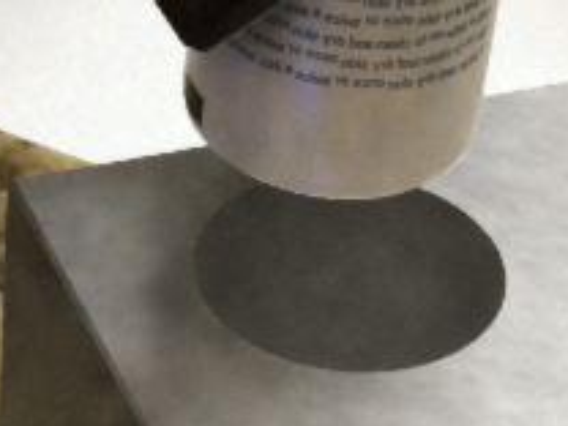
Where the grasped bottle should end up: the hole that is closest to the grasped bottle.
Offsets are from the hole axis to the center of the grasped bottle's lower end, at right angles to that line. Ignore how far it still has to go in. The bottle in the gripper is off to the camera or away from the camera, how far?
Away from the camera, 4.3 mm.

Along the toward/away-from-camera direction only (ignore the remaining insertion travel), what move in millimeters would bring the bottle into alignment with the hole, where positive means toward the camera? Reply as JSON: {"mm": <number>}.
{"mm": 4.3}

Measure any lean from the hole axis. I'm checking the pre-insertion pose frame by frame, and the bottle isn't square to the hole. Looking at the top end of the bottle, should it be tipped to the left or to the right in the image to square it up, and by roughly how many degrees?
To the left, about 2°

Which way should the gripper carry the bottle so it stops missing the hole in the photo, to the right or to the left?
It should carry it to the right.

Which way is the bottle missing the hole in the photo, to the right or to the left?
It's missing it to the left.

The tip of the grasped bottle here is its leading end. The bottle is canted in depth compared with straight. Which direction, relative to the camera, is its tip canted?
Toward the camera

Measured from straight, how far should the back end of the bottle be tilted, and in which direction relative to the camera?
2°, toward the camera

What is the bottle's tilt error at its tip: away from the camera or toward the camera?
The tip is off by 2° toward the camera.
